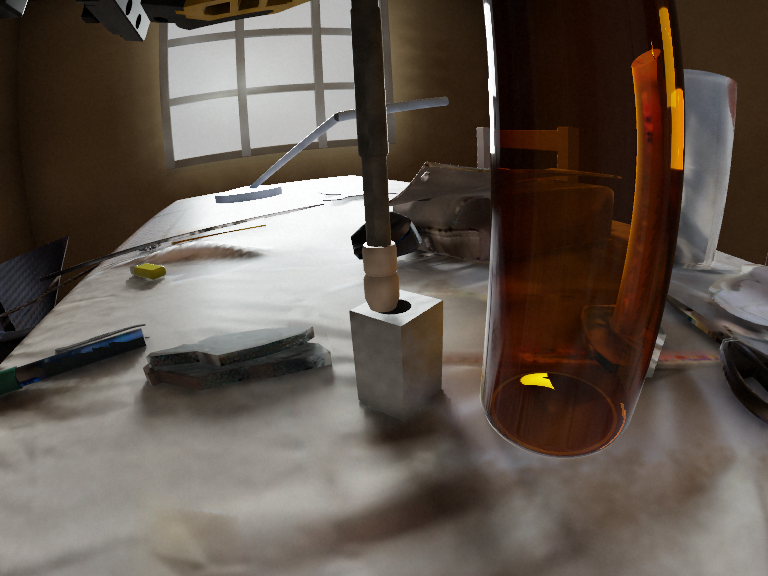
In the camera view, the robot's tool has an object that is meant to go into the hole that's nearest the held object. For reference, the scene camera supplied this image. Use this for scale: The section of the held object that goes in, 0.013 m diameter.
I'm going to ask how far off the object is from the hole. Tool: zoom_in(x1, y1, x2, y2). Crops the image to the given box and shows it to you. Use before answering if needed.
zoom_in(290, 170, 500, 380)
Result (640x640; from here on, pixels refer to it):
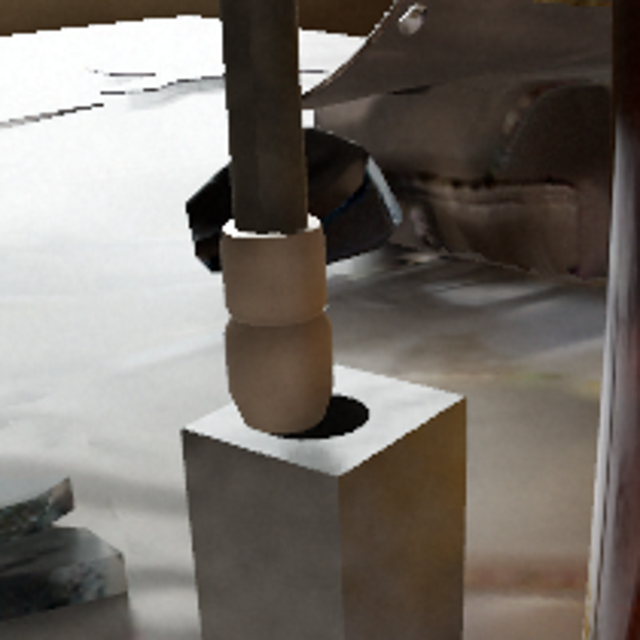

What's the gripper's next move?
Shift the object 0.37 cm right and 0.64 cm farther from the camera. Then slide it straight in.
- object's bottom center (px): [283, 425]
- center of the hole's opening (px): [311, 415]
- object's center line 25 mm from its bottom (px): [271, 230]
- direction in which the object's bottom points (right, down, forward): [0.06, 0.93, 0.35]
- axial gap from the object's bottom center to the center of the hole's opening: 0.17 cm
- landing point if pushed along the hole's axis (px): [284, 437]
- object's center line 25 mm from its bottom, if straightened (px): [272, 231]
